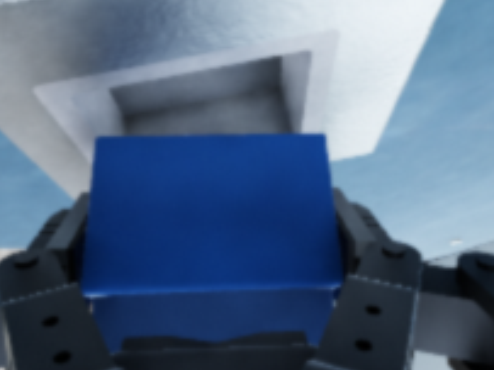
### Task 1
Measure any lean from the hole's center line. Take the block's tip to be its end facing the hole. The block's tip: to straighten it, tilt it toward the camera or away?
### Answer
Away, by 4°.
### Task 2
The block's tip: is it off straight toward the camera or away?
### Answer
Toward, by 4°.
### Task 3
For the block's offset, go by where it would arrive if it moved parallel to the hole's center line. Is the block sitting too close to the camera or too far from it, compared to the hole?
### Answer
Too far
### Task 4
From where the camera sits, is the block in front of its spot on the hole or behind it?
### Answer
behind
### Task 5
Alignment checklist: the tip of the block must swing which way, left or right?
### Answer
left
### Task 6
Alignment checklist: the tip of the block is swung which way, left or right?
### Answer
right
